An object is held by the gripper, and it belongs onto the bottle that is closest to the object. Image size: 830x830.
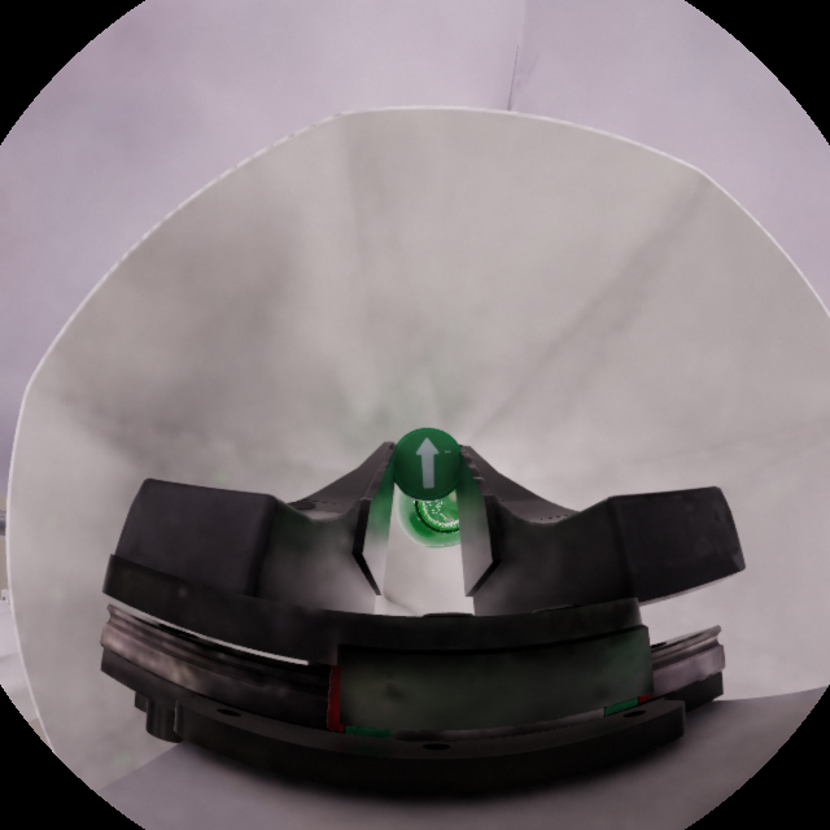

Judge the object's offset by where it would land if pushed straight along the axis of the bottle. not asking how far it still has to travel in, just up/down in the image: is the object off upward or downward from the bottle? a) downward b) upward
b

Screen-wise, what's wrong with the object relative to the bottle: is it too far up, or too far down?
It's too far up on the screen.

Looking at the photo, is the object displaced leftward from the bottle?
Yes

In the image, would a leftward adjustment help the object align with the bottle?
No
